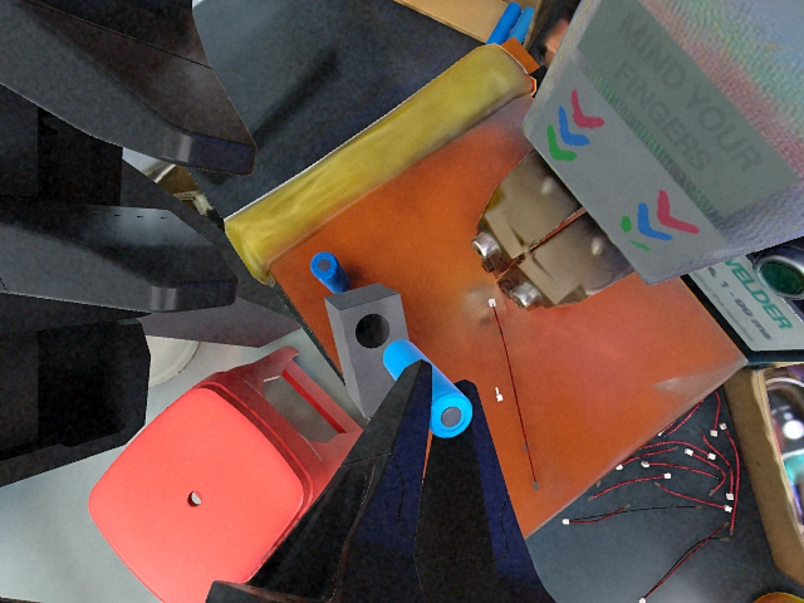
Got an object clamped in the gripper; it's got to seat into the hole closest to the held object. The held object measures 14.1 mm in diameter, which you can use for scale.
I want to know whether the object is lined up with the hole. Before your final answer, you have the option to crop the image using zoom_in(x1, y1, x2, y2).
zoom_in(350, 270, 500, 420)
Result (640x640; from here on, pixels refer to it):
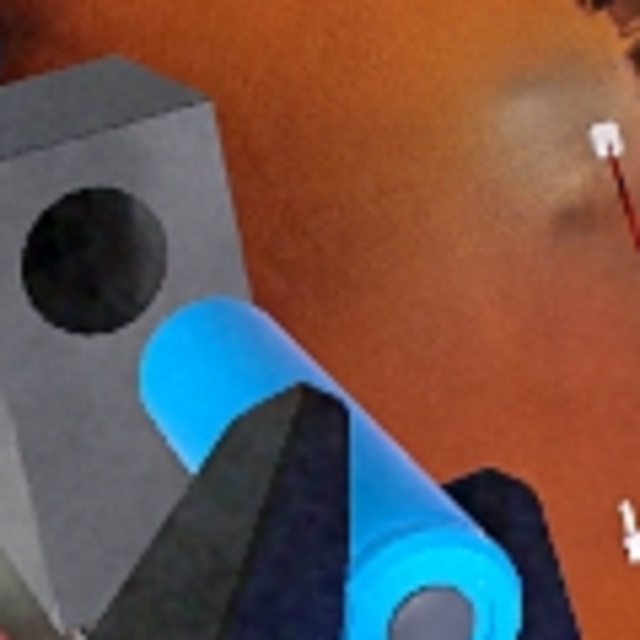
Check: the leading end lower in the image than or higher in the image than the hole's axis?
Lower
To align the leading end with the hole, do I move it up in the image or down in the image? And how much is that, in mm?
5 mm up
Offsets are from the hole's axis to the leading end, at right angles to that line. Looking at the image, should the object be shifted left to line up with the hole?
Yes
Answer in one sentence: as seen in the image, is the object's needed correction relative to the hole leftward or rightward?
Its needed correction is leftward.
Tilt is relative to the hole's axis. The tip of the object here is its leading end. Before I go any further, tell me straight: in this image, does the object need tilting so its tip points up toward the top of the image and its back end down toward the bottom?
No
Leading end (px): [210, 367]
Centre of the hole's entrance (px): [95, 261]
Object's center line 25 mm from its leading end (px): [304, 478]
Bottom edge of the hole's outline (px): [96, 335]
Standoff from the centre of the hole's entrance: 23 mm
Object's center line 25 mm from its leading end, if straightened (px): [322, 458]
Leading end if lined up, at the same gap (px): [169, 321]
